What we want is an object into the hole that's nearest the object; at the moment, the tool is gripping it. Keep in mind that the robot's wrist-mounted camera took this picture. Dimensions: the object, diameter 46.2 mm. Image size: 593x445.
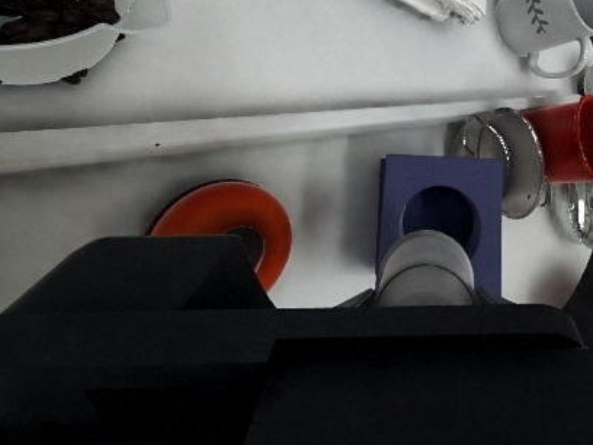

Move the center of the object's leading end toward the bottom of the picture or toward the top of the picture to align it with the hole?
up
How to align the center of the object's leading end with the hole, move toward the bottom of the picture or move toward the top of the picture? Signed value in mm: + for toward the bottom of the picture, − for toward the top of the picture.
-18.5
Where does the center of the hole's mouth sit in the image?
[440, 228]
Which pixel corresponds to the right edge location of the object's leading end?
[473, 279]
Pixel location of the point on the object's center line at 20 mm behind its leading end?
[425, 293]
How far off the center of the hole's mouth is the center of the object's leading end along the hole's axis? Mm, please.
Can't tell exactly from nearly end-on: about 34 to 59 mm. A look from the side would help.
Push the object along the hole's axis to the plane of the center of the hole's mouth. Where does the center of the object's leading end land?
[425, 261]
